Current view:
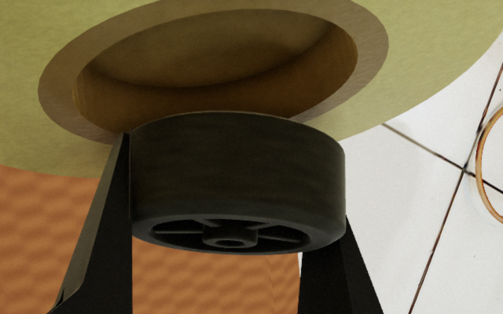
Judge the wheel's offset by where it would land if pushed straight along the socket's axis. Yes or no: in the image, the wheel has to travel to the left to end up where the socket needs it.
Yes
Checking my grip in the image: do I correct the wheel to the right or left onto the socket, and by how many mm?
Left, 1 mm
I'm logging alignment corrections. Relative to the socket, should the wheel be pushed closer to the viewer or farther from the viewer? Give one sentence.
It should be pushed closer to the viewer.
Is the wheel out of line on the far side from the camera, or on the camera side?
On the far side from the camera, 18 mm.
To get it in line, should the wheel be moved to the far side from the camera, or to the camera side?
To the camera side, 18 mm.
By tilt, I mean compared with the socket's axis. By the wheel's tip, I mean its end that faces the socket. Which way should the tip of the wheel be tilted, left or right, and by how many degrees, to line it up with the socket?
Left, 12 degrees
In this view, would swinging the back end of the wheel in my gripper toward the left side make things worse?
Yes
